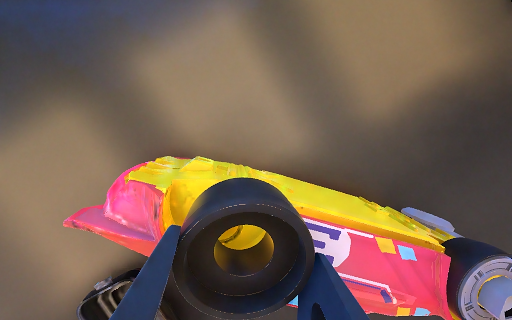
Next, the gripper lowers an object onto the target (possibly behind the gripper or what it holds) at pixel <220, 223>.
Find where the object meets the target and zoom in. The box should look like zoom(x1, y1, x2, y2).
zoom(160, 130, 310, 280)
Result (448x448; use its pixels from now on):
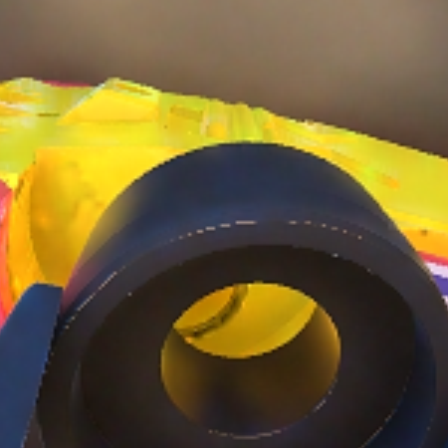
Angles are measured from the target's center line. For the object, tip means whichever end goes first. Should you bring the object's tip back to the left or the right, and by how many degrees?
The right, 2°
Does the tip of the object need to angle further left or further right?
Further right
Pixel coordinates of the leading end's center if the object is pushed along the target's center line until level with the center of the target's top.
(240, 273)
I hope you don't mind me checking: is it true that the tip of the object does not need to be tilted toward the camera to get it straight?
Yes
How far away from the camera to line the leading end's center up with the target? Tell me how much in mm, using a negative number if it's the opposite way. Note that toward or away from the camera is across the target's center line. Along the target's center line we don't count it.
0.5
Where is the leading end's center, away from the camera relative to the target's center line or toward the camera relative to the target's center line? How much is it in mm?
Toward, 0.5 mm
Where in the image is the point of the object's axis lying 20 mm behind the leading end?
(255, 390)
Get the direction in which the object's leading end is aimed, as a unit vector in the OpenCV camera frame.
[-0.13, -0.32, 0.94]
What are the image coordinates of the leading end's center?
(242, 289)
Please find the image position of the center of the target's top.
(180, 279)
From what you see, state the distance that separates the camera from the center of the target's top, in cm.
11.4 cm
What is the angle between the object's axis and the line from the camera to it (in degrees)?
33°
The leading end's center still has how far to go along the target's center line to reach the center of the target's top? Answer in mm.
5.9 mm
